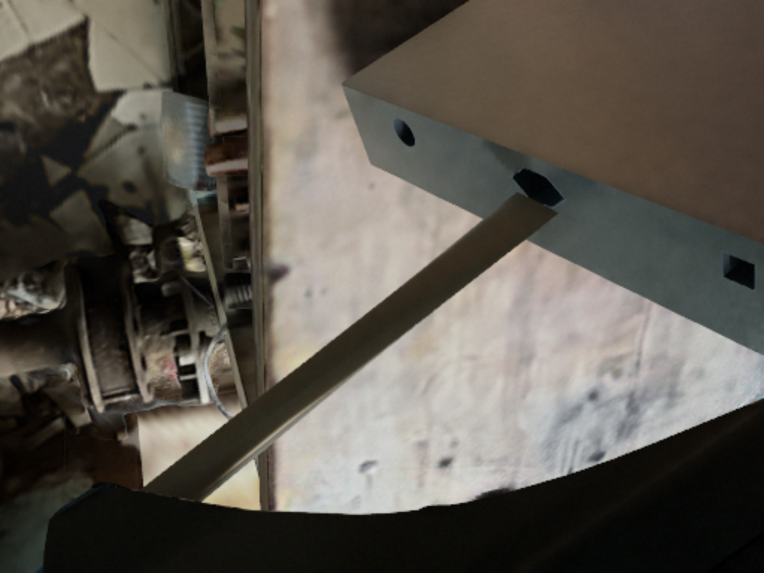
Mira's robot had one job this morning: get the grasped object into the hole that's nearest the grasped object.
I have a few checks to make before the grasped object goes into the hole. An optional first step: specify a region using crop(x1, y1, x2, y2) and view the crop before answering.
crop(330, 110, 590, 370)
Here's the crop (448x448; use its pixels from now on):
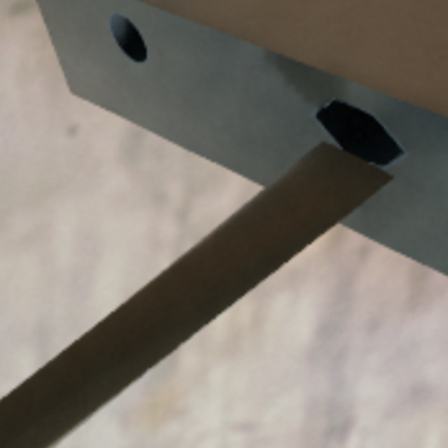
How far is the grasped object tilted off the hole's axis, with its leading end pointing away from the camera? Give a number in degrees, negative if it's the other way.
-5
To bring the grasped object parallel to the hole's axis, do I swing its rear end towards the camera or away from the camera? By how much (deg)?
towards, 5°
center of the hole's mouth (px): (357, 133)
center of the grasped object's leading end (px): (357, 158)
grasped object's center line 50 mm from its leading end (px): (49, 406)
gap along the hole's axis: 2.3 mm
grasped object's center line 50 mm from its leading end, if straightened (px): (51, 398)
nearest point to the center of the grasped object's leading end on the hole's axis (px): (344, 143)
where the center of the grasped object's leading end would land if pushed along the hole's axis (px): (370, 148)
